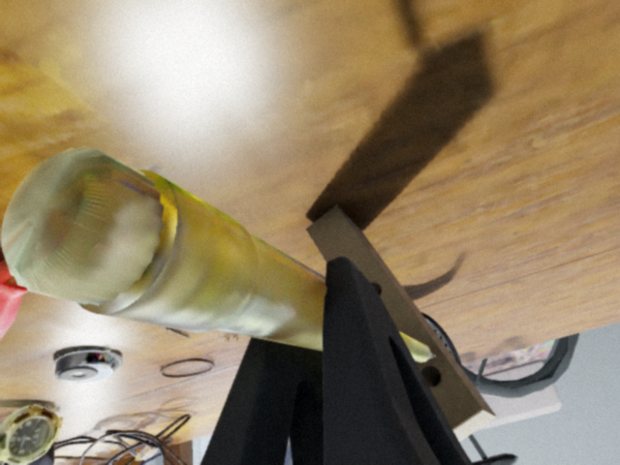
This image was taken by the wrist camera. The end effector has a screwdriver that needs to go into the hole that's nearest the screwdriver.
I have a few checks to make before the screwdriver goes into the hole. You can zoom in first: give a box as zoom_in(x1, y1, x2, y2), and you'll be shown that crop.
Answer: zoom_in(390, 320, 490, 420)
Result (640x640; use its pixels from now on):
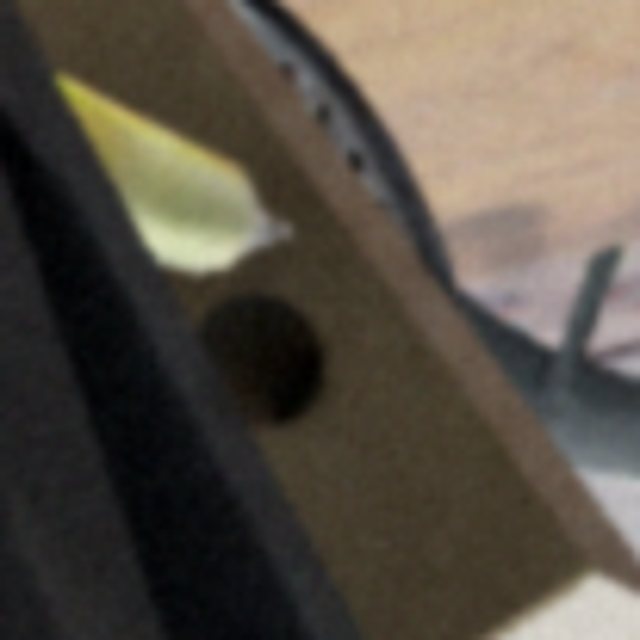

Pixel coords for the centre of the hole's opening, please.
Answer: [256, 360]

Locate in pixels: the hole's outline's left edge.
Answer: [190, 365]

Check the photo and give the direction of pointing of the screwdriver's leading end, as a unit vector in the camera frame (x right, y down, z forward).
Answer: [0.45, 0.31, 0.84]

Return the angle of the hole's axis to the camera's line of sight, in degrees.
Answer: 16

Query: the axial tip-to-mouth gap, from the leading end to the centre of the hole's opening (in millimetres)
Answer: 1.4

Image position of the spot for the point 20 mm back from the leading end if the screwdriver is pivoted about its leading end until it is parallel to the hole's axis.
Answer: [164, 166]

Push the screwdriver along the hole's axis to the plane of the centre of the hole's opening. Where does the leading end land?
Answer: [274, 242]

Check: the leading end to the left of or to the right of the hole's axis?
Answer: Right

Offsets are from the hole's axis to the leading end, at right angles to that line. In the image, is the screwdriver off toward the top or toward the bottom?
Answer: Top

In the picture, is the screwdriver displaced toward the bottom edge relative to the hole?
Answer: No

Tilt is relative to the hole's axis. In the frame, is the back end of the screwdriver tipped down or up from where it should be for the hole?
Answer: down

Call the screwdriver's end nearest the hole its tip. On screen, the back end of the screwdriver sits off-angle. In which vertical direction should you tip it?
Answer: Up
